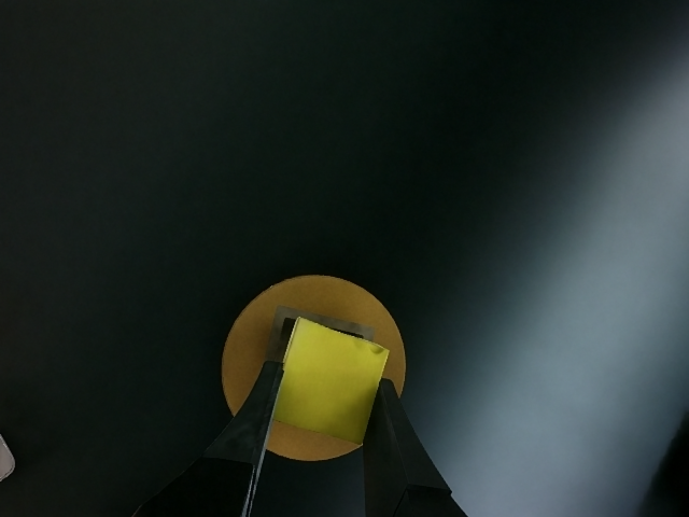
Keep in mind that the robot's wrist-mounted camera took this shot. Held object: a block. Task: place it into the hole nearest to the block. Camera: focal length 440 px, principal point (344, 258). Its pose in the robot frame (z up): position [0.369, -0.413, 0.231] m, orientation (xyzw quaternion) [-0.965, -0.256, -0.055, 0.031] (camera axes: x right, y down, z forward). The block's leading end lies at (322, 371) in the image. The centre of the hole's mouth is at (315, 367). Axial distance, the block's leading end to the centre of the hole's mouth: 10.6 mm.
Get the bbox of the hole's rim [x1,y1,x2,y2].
[265, 317, 364, 417]

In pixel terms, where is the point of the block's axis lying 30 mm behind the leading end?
(328, 380)

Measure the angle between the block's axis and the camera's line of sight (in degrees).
7°

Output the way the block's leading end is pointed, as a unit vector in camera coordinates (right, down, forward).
[-0.12, 0.14, 0.98]

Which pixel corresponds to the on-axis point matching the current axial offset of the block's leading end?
(317, 373)

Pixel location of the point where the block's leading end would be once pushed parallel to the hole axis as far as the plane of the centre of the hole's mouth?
(320, 366)

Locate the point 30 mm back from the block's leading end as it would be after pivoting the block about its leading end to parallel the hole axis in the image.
(328, 390)

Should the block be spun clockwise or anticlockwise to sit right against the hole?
anticlockwise

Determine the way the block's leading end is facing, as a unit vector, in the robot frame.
[0.06, -0.10, -0.99]

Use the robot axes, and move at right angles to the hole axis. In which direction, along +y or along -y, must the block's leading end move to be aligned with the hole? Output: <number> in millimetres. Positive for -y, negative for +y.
2

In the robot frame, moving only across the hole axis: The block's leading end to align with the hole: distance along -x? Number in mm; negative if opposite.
2

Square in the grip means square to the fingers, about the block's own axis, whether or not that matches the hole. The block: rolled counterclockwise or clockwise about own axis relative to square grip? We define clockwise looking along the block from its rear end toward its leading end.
Clockwise

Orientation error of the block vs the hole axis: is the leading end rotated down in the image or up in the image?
Down

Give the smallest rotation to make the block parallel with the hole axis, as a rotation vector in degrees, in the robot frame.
[6, 3, 0]
